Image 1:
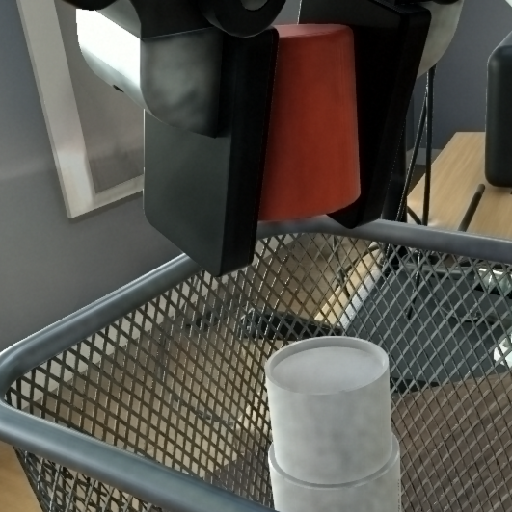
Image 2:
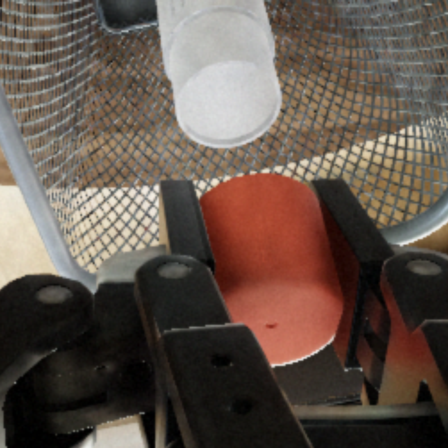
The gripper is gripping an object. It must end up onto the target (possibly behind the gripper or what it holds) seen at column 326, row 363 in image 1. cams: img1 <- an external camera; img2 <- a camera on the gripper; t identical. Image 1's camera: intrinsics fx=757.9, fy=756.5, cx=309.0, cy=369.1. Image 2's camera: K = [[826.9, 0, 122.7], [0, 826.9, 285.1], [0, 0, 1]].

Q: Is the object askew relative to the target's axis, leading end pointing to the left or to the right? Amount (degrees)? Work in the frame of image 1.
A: Left, 0.9°
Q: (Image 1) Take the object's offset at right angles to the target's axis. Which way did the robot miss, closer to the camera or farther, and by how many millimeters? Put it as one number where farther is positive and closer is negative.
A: +3.2 mm
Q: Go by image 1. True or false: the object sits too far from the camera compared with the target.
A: True
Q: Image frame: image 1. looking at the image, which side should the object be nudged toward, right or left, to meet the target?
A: right
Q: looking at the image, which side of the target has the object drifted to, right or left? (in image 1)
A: left
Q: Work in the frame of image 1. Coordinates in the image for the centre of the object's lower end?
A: (281, 198)
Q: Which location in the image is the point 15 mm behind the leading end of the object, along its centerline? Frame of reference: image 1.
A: (273, 106)
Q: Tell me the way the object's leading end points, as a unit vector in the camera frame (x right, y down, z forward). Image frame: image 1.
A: [0.07, 0.88, 0.47]
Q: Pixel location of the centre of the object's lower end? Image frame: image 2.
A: (253, 223)
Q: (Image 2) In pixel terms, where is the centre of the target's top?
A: (228, 106)
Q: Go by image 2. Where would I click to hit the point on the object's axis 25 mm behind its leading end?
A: (271, 320)
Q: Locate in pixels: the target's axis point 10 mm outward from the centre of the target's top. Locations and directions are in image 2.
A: (234, 135)
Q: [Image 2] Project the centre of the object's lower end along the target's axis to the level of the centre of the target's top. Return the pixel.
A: (234, 128)
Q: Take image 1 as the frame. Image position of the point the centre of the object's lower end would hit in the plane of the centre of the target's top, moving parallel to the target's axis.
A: (297, 357)
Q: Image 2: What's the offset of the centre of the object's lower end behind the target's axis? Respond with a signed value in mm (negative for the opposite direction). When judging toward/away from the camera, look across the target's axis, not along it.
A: 6.2
